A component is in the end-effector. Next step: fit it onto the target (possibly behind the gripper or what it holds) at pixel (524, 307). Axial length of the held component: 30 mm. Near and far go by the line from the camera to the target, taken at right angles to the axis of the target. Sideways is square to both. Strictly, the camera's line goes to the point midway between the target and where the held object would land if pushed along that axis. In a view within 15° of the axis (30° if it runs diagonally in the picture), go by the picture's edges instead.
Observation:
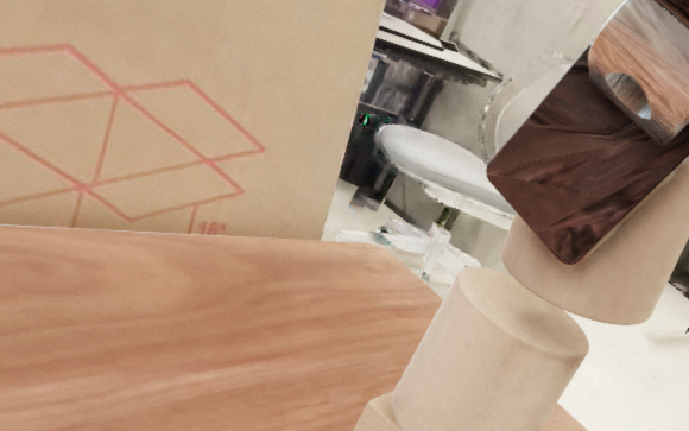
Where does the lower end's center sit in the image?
(574, 281)
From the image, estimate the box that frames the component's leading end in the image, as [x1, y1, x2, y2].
[500, 242, 650, 326]
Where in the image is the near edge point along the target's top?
(508, 329)
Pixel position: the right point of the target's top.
(591, 349)
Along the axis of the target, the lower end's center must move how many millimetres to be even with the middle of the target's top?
10 mm
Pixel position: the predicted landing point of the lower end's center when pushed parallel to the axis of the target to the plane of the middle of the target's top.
(547, 325)
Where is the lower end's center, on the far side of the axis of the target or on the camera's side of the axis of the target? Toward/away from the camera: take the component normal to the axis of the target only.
camera's side
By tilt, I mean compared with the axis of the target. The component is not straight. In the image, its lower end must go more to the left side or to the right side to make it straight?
left
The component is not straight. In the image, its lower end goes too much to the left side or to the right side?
right
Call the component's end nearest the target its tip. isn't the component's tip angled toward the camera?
no
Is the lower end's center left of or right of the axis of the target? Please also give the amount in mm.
right, 5 mm
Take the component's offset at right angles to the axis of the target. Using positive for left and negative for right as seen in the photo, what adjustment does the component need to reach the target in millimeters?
+5 mm
